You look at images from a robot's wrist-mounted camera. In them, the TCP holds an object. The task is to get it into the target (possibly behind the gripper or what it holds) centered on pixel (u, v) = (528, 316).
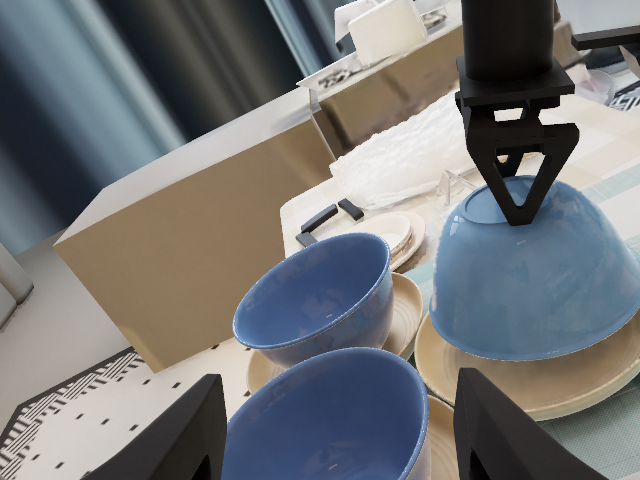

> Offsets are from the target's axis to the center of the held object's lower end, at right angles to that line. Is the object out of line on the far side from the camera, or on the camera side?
On the far side from the camera, 17.5 mm.
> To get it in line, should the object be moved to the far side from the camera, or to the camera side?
To the camera side, 17.5 mm.
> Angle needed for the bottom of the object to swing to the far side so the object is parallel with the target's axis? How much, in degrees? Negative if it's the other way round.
-0.6
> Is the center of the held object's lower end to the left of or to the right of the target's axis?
right
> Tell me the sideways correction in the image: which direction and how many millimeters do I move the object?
Left, 10.3 mm
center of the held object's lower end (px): (530, 289)
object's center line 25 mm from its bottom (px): (524, 264)
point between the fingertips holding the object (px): (511, 201)
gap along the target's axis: 11.7 mm
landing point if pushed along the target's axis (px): (535, 300)
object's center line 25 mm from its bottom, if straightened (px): (520, 265)
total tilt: 6.5°
